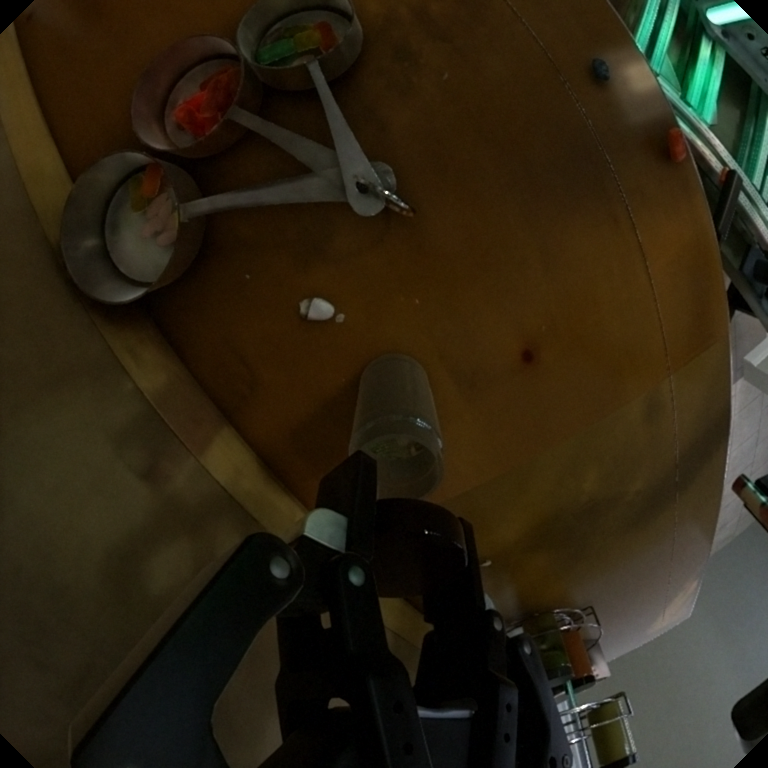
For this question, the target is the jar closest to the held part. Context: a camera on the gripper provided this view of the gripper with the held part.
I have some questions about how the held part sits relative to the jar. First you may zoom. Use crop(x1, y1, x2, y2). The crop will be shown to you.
crop(270, 350, 530, 610)
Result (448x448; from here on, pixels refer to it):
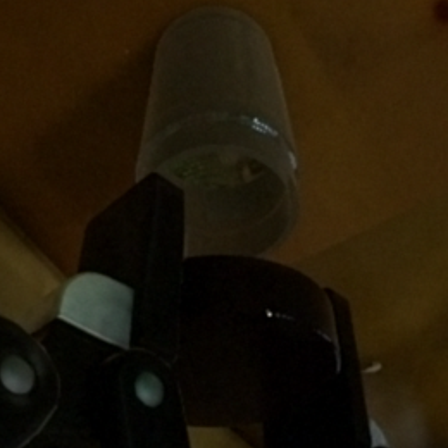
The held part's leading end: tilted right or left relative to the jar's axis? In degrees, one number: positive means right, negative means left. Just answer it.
0.0
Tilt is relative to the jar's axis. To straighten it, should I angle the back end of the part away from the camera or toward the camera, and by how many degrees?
Toward the camera, 6.0 degrees
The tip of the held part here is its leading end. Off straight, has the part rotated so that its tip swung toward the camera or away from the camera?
Toward the camera
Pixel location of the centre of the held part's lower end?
(218, 326)
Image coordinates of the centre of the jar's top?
(218, 212)
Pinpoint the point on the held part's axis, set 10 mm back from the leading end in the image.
(218, 370)
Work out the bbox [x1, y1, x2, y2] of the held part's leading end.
[103, 253, 332, 381]
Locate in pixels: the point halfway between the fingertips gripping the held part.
(225, 258)
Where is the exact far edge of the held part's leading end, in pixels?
(219, 381)
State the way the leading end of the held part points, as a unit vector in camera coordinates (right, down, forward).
[0.01, -0.51, 0.86]
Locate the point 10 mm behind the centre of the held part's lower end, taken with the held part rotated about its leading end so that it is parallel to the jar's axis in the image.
(218, 367)
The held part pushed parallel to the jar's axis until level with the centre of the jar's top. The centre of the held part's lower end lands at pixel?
(215, 213)
